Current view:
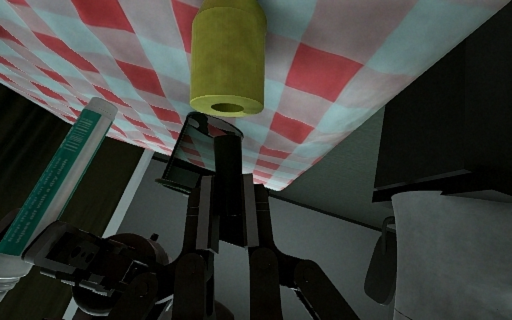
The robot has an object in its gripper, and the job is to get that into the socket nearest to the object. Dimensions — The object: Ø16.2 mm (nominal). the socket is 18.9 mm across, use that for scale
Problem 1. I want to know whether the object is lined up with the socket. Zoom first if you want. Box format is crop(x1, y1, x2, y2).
crop(110, 80, 300, 270)
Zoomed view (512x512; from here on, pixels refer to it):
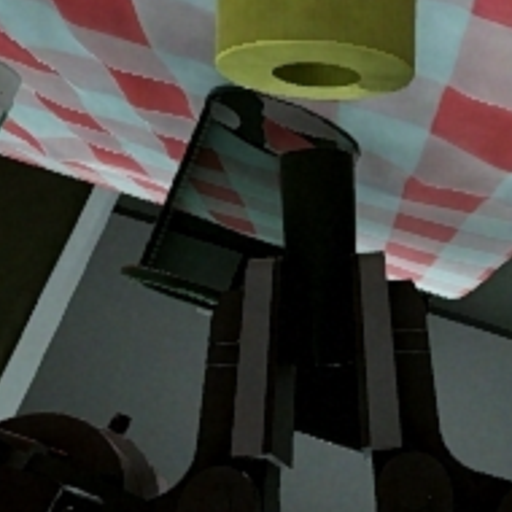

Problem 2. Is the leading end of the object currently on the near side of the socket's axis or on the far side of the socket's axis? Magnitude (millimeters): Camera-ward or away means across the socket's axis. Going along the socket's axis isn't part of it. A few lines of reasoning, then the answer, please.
Leading end at (316, 155), socket at (316, 76)
Gap along the axis ≈ 17.2 mm
Pushed straight in, it lands at (318, 76)
Its miss has a component of 0.2 px to the far side
Scale that way ≈ 1.28 px/mm
Offset = 0.2 / 1.28 = 0.2 mm
=> Far side, 0.2 mm

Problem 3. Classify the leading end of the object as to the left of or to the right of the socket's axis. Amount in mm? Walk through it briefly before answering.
Leading end at (316, 155), socket at (316, 76)
Gap along the axis ≈ 17.2 mm
Pushed straight in, it lands at (318, 76)
Its miss has a component of 1.8 px right
Scale that way ≈ 4.69 px/mm
Offset = 1.8 / 4.69 = 0.4 mm
=> Right, 0.4 mm

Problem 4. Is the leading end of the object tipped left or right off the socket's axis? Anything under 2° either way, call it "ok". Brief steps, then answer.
Leading end at (316, 155)
30 mm back along its center line: (322, 296)
If it were straight, that would be at (313, 295)
The difference has a component of 9.6 px right
At about 4.77 px/mm, that's 9.6 / 4.77 = 2.0 mm
Its rear end leans asin(2.0 / 30) = 4° that way, so its leading end points left
=> Left

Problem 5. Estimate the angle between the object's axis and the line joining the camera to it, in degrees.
79°

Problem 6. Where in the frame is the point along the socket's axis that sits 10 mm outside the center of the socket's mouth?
(315, 122)

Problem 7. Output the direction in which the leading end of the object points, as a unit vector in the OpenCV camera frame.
[-0.05, -0.99, 0.09]
